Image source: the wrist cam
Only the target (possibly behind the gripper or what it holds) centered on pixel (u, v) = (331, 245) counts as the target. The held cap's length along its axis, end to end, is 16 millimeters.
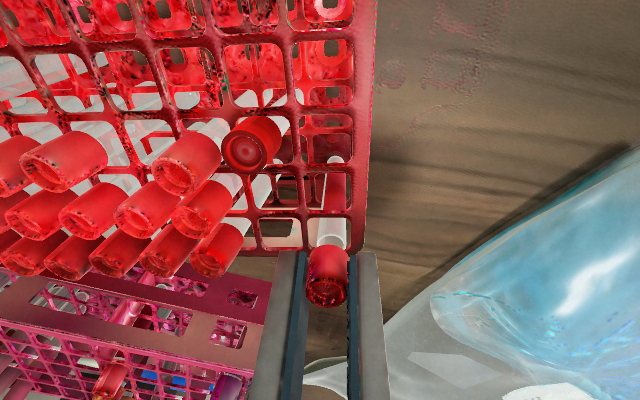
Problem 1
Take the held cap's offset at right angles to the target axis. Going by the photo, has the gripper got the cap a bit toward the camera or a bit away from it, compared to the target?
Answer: A bit away from the camera, 2 mm.
